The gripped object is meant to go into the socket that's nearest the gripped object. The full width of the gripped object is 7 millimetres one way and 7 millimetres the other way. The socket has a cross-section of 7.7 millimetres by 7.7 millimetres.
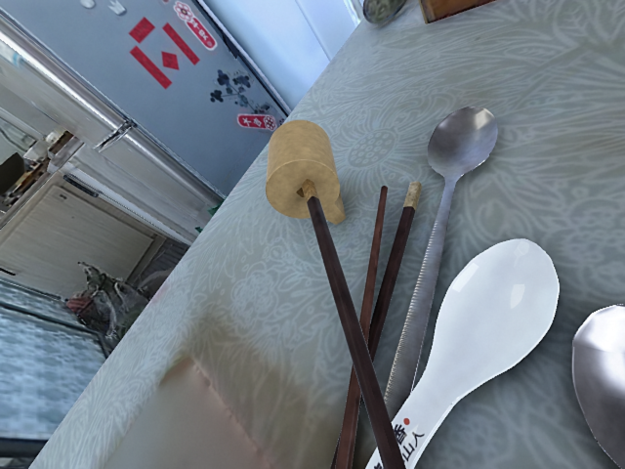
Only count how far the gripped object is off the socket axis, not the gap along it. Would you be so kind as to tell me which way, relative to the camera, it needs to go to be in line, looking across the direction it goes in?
Away from the camera
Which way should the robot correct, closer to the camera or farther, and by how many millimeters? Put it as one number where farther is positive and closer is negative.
+9 mm
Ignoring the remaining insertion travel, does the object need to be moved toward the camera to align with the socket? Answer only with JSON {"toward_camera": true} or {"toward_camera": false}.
{"toward_camera": false}
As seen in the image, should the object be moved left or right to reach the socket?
Left
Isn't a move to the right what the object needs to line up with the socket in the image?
No
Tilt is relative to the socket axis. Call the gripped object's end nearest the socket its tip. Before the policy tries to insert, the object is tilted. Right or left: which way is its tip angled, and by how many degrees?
Left, 6 degrees
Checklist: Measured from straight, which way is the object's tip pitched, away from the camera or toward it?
The tip is pitched 6° away from the camera.
